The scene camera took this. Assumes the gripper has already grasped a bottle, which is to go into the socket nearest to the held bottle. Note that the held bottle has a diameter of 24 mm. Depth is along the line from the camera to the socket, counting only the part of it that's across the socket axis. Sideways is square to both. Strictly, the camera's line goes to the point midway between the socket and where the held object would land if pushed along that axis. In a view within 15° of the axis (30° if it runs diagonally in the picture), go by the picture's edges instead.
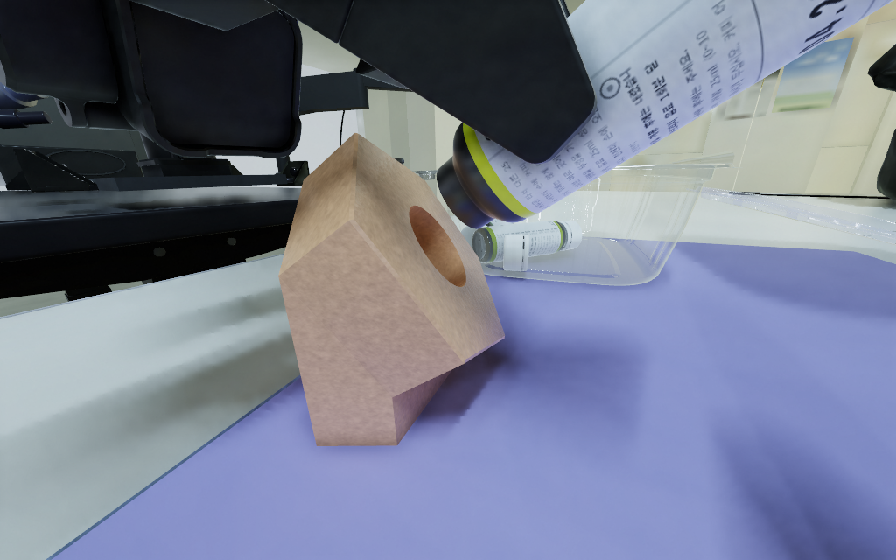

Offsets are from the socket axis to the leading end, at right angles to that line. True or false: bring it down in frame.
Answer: True
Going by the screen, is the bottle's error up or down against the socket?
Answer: The error is up on the screen.
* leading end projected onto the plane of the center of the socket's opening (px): (416, 229)
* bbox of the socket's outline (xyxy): [409, 205, 466, 287]
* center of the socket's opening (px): (439, 245)
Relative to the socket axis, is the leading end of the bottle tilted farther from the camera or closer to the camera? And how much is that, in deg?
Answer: farther, 16 degrees
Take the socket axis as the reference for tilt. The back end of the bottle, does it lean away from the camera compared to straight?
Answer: No
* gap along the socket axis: 13.3 mm
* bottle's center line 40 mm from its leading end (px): (660, 47)
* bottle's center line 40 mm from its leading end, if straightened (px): (644, 69)
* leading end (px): (462, 197)
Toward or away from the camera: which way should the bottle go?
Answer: Away from the camera
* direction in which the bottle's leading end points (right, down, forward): [-0.71, 0.40, 0.58]
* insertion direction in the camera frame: [-0.81, 0.48, 0.34]
